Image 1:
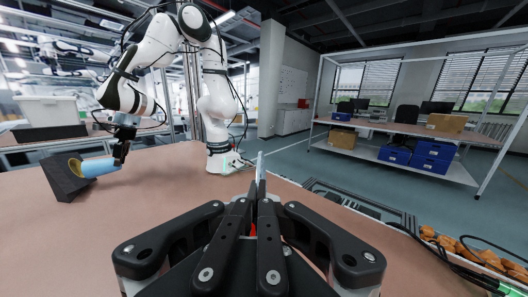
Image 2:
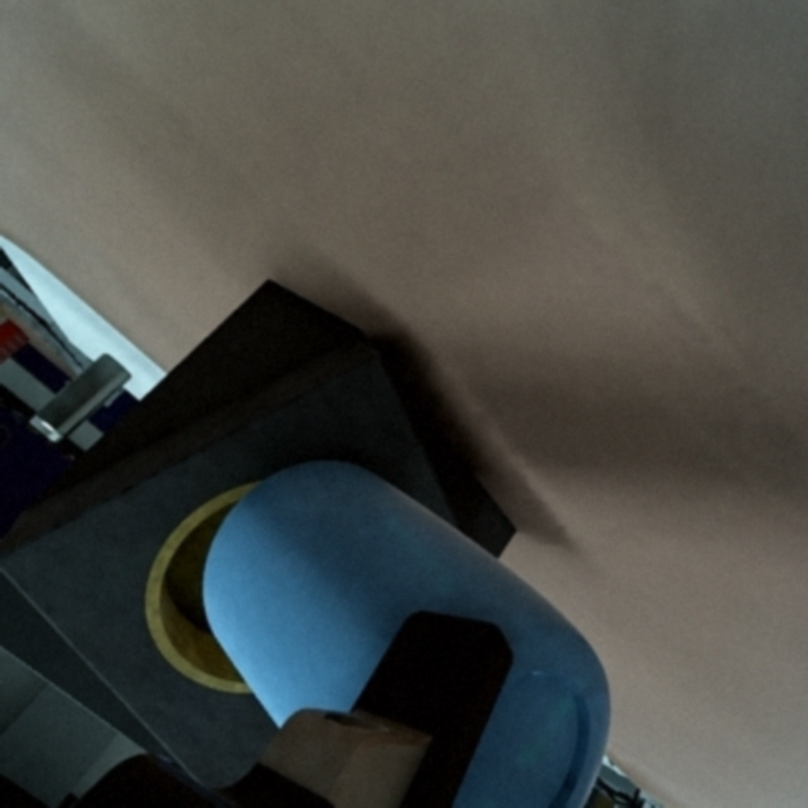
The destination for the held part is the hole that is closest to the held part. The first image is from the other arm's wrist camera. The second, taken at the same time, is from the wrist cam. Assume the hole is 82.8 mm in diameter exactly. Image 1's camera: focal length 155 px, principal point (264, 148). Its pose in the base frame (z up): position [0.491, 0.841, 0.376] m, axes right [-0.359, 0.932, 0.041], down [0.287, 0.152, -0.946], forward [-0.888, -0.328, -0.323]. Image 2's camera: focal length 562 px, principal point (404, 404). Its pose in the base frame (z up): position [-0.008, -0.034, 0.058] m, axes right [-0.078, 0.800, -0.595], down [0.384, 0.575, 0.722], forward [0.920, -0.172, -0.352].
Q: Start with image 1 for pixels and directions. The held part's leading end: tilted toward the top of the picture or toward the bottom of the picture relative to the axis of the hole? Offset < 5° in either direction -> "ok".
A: up

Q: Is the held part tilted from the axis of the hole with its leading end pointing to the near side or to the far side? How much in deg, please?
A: 3° to the near side

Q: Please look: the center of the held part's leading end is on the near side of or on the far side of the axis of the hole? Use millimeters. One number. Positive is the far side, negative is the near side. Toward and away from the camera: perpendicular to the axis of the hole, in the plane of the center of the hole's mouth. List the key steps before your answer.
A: Image 1: leading end at (86, 170), hole at (78, 168)
Image 2: leading end at (316, 567), hole at (277, 590)
Let g be the gap along the axis, d the offset away from image 1's camera, and s the offset downward in image 1
s ≈ 18.4 mm
In image 1 it looks 14.5 mm out along the axis: 0.91 g + 0.42 d = 14.5
In image 2 it looks -3.6 mm out along the axis: 0.56 g - 0.78 d - 0.26 s = -3.6
Solving: g = 12.5 mm, d = 7.5 mm
Answer: 7.5
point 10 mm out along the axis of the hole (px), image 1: (81, 166)
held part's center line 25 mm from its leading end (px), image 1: (94, 168)
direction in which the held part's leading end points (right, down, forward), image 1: [-0.85, 0.21, -0.48]
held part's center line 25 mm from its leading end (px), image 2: (344, 594)
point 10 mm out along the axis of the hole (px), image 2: (280, 605)
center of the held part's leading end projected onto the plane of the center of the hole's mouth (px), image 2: (310, 550)
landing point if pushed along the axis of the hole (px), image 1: (82, 171)

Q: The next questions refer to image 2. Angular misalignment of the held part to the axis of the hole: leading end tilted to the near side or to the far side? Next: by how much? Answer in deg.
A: 7° to the far side
